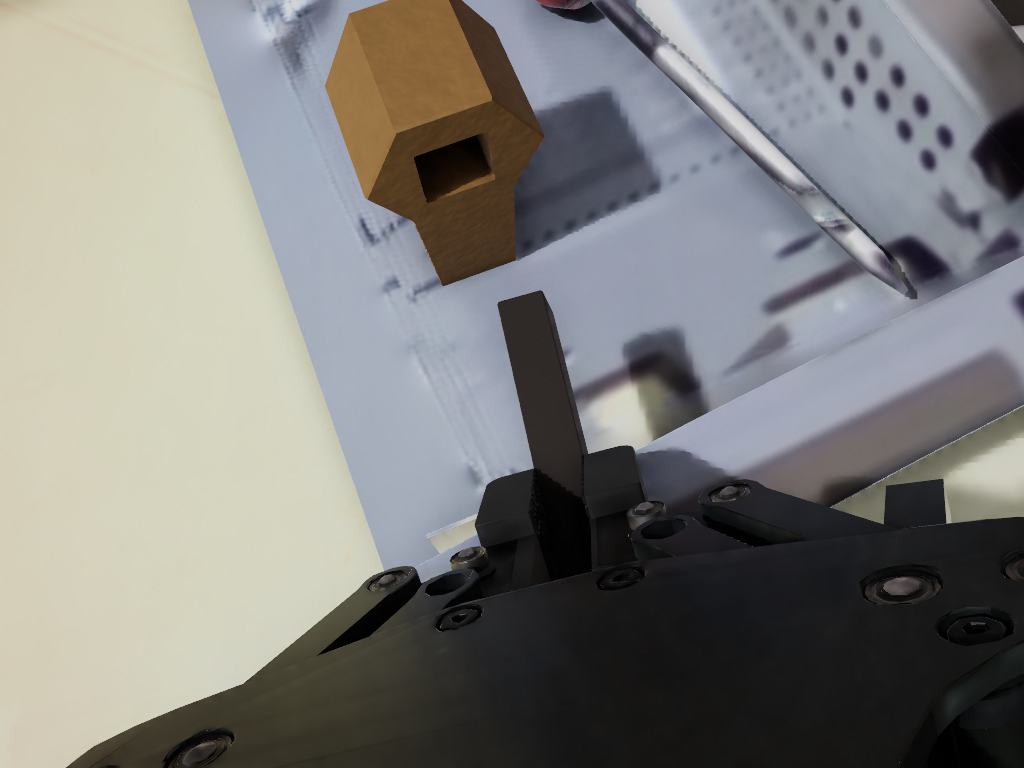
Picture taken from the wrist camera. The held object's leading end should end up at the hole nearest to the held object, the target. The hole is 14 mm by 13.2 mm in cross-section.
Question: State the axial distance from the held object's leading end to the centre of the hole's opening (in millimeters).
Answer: 29 mm
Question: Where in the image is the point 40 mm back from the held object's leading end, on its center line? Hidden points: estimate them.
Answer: (576, 540)
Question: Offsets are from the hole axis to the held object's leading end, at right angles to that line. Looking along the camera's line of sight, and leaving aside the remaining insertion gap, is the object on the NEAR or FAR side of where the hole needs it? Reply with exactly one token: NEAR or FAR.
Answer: FAR
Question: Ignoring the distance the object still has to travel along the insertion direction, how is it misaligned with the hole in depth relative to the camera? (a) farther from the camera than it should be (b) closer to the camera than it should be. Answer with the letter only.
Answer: a
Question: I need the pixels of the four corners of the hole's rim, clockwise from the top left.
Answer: (413, 157), (487, 131), (495, 179), (426, 203)
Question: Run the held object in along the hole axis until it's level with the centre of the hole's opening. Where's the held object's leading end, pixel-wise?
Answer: (469, 172)
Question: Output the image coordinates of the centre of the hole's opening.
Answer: (456, 168)
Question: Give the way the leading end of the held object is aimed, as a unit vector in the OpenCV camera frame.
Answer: [-0.19, -0.90, 0.39]
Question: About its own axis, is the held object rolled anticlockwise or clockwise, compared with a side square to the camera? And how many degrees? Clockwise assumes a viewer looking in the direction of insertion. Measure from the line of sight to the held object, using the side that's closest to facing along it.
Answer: Anticlockwise, 8 deg
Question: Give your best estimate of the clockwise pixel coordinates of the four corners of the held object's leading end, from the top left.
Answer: (496, 301), (542, 288), (553, 310), (509, 323)
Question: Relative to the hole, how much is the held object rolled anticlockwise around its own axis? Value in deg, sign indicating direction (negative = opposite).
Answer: 10
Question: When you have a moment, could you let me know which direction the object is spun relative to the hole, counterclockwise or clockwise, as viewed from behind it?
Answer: Counterclockwise
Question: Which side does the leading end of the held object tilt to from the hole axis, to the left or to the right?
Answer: Right
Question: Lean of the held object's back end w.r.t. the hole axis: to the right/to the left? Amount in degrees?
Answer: Left, 9 deg
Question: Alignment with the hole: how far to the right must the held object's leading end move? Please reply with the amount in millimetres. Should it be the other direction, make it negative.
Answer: -2
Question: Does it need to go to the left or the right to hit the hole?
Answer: left
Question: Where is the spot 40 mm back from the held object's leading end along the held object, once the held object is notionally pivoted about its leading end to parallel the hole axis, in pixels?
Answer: (618, 528)
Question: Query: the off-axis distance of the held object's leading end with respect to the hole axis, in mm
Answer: 3 mm
